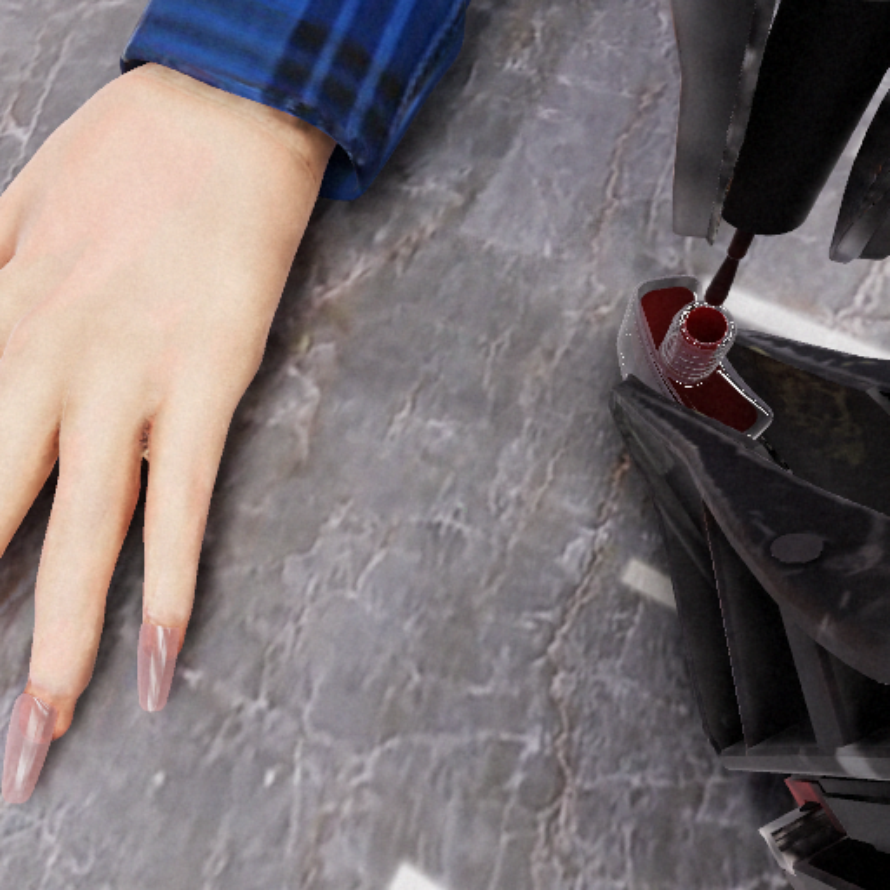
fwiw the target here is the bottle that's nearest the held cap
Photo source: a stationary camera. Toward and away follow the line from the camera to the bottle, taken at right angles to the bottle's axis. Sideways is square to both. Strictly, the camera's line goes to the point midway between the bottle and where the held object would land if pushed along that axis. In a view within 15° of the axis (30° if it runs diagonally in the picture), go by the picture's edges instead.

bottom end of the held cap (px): (713, 300)
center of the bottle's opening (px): (706, 324)
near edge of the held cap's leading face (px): (709, 308)
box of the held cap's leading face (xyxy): [702, 292, 723, 309]
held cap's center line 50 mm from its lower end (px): (826, 48)
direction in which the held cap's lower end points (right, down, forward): [0.04, 0.46, 0.89]
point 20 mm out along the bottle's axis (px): (734, 267)
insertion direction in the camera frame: [0.11, 0.30, 0.95]
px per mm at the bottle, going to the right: 5.5
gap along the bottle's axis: 1.0 mm
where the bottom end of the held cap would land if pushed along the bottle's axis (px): (712, 303)

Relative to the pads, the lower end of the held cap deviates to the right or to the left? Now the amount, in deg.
left, 4 deg

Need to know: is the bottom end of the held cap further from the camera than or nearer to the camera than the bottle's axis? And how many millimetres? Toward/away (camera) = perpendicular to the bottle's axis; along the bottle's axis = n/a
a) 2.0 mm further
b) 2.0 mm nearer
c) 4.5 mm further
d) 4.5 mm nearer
c

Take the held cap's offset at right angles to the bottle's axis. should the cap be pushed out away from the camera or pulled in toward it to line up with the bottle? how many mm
pulled in toward the camera, 4.5 mm

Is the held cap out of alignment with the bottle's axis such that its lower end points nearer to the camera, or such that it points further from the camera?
nearer

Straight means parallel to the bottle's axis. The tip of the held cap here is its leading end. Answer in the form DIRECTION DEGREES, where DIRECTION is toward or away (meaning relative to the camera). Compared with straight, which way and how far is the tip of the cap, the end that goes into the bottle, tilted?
toward 11
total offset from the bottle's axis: 4.6 mm
